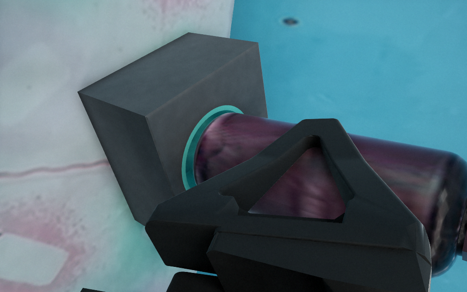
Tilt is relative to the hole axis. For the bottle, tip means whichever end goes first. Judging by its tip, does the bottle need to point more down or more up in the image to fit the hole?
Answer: up

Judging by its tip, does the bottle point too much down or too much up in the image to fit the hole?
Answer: down

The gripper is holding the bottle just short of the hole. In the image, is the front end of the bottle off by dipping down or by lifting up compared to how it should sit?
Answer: down

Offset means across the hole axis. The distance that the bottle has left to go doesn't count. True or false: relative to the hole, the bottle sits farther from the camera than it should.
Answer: False

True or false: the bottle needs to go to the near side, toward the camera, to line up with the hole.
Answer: False
